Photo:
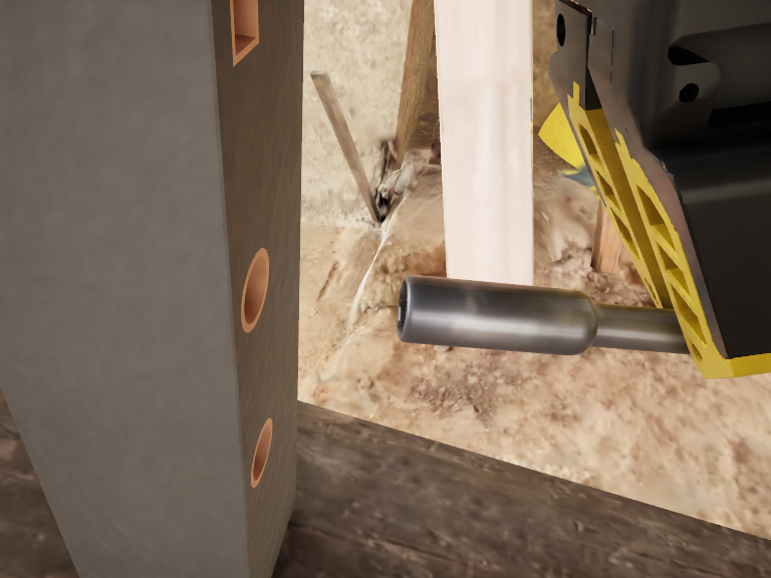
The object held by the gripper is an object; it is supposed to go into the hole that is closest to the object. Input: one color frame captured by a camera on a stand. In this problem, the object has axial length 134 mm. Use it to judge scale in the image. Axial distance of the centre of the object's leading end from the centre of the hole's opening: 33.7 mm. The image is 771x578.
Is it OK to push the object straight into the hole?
Not yet. Swing the object's tail end 6.0 degrees toward the bottom of the picture and 11.1 degrees to the near side, pivoting on its leading end. Move the object 1.8 mm toward the bottom of the picture and 13.5 mm to the far side. Then guide it straight in.
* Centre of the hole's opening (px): (255, 290)
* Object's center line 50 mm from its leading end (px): (632, 325)
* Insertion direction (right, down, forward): [-0.98, -0.17, 0.06]
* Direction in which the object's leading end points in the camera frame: [-0.99, -0.08, -0.13]
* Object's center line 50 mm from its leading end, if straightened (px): (650, 352)
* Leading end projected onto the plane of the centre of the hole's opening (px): (240, 279)
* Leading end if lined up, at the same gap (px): (401, 316)
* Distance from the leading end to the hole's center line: 13.6 mm
